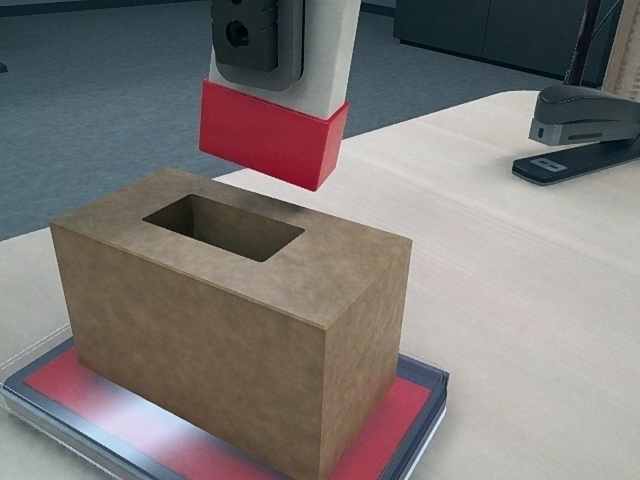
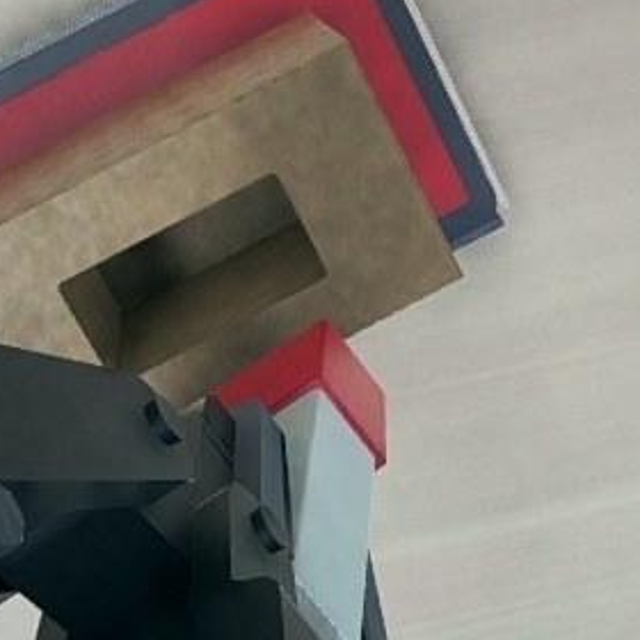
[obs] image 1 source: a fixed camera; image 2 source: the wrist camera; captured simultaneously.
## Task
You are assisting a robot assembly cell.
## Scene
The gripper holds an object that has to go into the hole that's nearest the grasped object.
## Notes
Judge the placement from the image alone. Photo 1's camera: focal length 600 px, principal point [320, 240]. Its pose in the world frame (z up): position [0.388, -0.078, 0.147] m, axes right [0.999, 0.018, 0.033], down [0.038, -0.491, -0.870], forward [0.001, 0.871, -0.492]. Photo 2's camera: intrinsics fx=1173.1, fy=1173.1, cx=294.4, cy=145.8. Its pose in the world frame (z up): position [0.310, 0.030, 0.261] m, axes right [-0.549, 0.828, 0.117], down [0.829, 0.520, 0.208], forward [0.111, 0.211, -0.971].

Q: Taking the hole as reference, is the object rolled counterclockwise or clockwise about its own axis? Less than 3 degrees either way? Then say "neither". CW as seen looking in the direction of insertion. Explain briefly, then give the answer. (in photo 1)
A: Across its leading end, its midline runs from [212, 139] to [326, 179]
Matched to the hole, that would run from [218, 135] to [321, 184]
So it's rolled about 10° counterclockwise
Final answer: Counterclockwise

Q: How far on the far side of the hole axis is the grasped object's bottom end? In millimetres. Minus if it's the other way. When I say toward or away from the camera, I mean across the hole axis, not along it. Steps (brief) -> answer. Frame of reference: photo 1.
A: Photo 1: leading end at [267, 159], hole at [223, 224]
Photo 2: leading end at [264, 416], hole at [194, 280]
Let g be the gap along the axis, d the offset away from photo 1's camera, and s the offset to the right in photo 1
s ≈ 13.5 mm
In photo 1 it looks 19.1 mm out along the axis: 0.88 g + 0.47 d - 0.02 s = 19.1
In photo 2 it looks 9.2 mm across the axis (right is positive): 0.86 d - 0.51 s = 9.2
Solving: g = 12.0 mm, d = 18.7 mm
Final answer: 18.7

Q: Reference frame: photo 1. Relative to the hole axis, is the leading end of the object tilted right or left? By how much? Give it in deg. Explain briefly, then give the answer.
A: Leading end at [267, 159]
20 mm back along its center line: [276, 97]
If it were straight, that would be at [267, 93]
The difference has a component of 8.5 px right
At about 3.54 px/mm, that's 8.5 / 3.54 = 2.4 mm
Its back end leans asin(2.4 / 20) = 7° that way, so its leading end points left
Final answer: Left, 7 degrees

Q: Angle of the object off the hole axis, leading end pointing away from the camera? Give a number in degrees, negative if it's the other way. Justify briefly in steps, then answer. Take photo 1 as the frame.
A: Leading end at [267, 159]
20 mm back along its center line: [276, 97]
If it were straight, that would be at [267, 93]
The difference has a component of 3.0 px toward the camera
At about 1.02 px/mm, that's 3.0 / 1.02 = 2.9 mm
Its back end leans asin(2.9 / 20) = 8° that way, so its leading end points away from the camera
Final answer: 8

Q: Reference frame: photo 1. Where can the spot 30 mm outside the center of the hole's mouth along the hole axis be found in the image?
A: [217, 121]

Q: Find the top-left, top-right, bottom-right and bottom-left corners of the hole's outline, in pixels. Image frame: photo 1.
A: [140, 219], [191, 193], [307, 229], [262, 263]

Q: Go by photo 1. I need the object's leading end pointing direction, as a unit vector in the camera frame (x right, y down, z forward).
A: [-0.17, 0.79, 0.59]

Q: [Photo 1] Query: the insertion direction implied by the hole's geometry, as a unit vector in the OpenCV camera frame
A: [-0.03, 0.87, 0.49]

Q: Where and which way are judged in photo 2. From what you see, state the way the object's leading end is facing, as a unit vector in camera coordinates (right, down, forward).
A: [0.07, -0.25, 0.97]

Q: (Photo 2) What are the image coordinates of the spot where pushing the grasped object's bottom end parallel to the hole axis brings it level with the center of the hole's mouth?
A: [258, 386]

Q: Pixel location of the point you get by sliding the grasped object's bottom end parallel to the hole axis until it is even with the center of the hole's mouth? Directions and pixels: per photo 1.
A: [268, 195]

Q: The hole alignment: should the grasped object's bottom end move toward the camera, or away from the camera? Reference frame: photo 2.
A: Toward

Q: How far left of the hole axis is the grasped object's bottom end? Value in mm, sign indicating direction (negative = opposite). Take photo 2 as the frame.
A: -7.9

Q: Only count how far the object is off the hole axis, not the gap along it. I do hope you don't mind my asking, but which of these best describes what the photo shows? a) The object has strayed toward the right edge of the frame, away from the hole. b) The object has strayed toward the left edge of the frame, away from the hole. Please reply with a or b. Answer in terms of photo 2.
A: a
